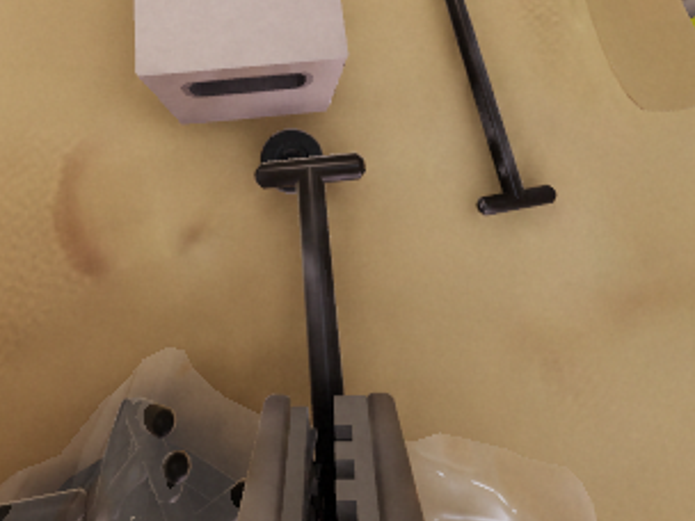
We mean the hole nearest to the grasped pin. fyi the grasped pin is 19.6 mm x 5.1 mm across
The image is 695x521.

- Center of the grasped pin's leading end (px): [308, 158]
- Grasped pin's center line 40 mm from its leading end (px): [329, 420]
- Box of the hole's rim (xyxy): [185, 72, 306, 97]
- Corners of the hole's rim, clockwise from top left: [185, 83], [306, 72], [304, 87], [194, 97]
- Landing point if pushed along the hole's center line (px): [298, 68]
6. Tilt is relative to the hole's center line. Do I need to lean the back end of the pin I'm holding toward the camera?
No.
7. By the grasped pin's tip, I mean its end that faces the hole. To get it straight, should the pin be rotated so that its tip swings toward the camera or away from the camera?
Toward the camera
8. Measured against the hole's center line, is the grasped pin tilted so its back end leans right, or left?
Left
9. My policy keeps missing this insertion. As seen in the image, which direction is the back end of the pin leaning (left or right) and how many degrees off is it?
Left, 2 degrees
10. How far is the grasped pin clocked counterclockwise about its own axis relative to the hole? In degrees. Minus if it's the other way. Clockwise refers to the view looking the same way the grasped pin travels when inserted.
10
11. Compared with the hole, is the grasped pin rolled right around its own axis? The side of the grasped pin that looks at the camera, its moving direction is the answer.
No
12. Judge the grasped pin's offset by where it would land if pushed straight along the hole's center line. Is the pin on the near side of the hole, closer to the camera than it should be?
Yes
